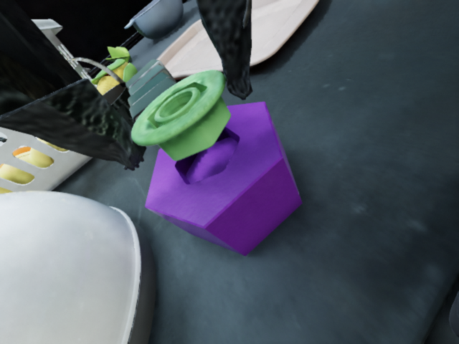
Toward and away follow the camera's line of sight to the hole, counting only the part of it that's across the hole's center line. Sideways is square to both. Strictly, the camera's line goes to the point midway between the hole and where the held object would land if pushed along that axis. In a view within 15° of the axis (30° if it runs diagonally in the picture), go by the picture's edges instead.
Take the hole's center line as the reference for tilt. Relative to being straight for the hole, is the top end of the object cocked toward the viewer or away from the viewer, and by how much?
Away from the viewer, 2.8°

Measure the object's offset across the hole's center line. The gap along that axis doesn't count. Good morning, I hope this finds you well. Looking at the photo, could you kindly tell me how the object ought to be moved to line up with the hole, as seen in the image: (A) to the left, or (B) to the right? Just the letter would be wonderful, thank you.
A

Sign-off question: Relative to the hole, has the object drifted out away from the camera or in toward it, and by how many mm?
In toward the camera, 2.1 mm

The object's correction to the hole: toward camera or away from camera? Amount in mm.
Away from camera, 2.1 mm.

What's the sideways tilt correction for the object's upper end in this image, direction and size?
Left, 1.7°
